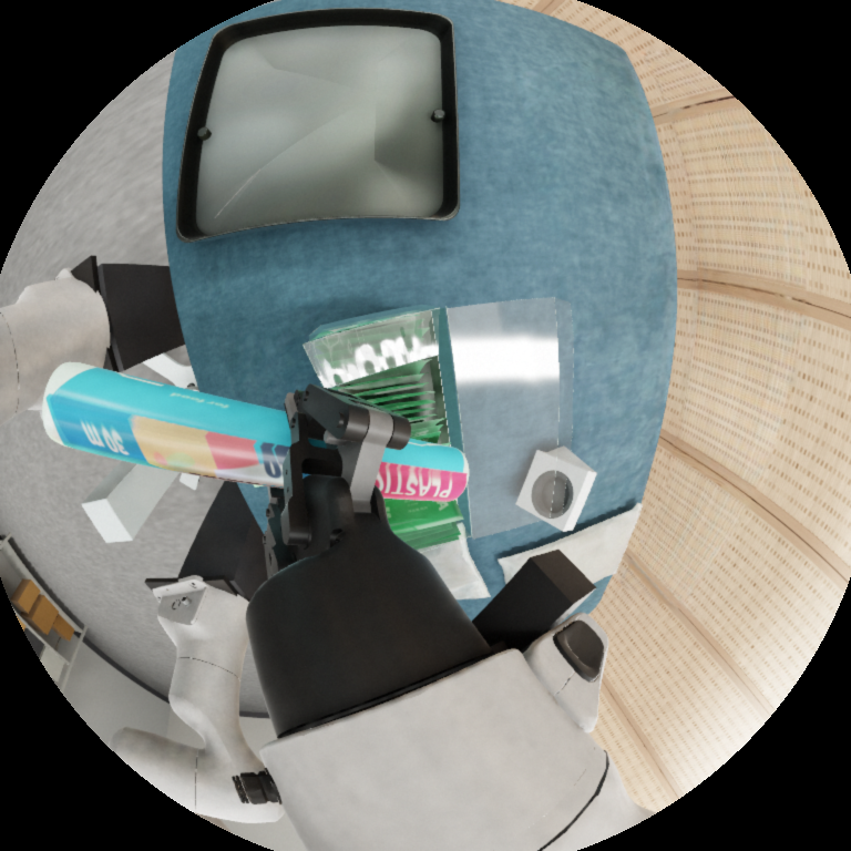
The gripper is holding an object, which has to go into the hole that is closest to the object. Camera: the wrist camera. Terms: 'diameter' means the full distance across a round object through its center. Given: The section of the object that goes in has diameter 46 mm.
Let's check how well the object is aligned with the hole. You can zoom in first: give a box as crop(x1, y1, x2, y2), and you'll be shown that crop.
crop(360, 330, 660, 630)
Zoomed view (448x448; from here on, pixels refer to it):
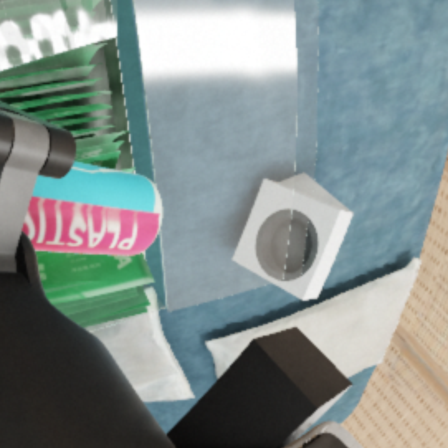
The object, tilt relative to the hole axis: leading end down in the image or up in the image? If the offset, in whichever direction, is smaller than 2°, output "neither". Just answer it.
neither
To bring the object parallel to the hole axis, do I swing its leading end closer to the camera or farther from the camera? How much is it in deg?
0°
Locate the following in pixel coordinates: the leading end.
[134, 215]
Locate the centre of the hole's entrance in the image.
[285, 244]
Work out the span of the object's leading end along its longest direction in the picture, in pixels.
79 px
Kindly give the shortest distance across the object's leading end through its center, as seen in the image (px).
55 px
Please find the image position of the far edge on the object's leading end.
[108, 212]
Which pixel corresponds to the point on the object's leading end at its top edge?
[139, 175]
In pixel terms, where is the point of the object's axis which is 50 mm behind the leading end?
[62, 206]
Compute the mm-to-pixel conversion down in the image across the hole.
1.2
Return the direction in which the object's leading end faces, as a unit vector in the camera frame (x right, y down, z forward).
[0.77, 0.19, 0.61]
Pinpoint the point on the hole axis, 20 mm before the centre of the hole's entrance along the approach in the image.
[274, 244]
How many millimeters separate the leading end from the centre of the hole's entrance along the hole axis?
Unclear from this far: about 157 to 199 mm. A closer look would help.
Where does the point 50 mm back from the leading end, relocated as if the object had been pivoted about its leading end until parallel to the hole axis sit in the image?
[62, 204]
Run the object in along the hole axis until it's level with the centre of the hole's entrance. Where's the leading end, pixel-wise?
[286, 233]
